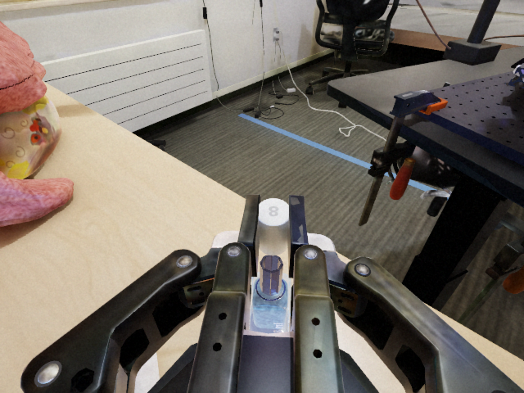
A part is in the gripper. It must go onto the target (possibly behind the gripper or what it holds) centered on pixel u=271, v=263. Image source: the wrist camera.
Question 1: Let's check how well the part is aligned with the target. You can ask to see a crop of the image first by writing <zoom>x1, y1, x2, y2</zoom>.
<zoom>210, 170, 350, 310</zoom>
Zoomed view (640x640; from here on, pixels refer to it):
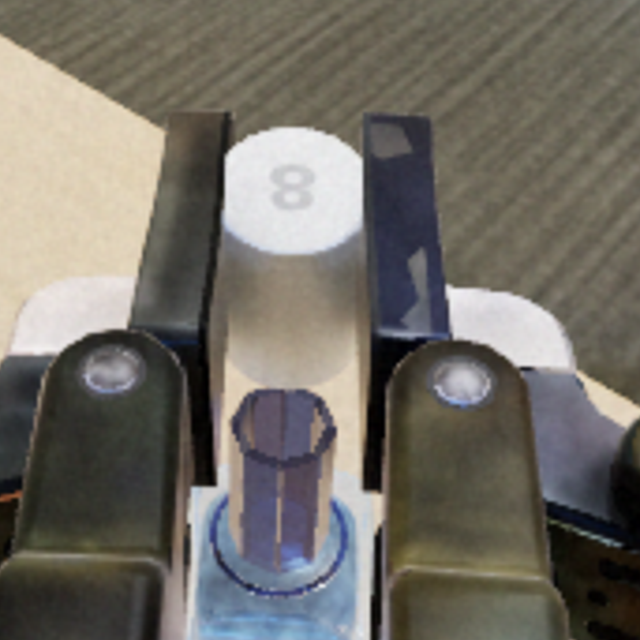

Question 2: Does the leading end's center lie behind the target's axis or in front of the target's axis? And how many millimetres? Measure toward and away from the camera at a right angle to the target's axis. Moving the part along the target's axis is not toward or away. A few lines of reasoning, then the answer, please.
Leading end at (289, 324), target at (282, 424)
Gap along the axis ≈ 15.3 mm
Pushed straight on, it lands at (286, 403)
Its miss has a component of 20.9 px away from the viewer
Scale that way ≈ 6.42 px/mm
Offset = 20.9 / 6.42 = 3.3 mm
=> 3.3 mm behind

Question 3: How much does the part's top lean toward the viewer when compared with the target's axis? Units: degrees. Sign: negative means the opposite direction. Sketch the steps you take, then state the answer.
Leading end at (289, 324)
20 mm back along its center line: (292, 228)
If it were straight, that would be at (294, 205)
The difference has a component of 21.2 px toward the viewer
At about 6.4 px/mm, that's 21.2 / 6.4 = 3.3 mm
Its top leans asin(3.3 / 20) = 9° that way, so its leading end points away from the viewer
=> 9

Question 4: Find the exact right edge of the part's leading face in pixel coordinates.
(363, 328)

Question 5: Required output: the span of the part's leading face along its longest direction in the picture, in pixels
147

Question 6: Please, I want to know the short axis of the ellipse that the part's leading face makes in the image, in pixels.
127

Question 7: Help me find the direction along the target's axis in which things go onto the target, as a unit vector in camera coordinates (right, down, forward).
[0.00, 0.76, 0.65]

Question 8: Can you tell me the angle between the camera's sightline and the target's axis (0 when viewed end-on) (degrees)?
37

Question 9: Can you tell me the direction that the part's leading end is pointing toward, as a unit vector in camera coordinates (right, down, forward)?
[0.02, 0.64, 0.77]

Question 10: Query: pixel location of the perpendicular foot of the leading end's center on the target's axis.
(286, 345)
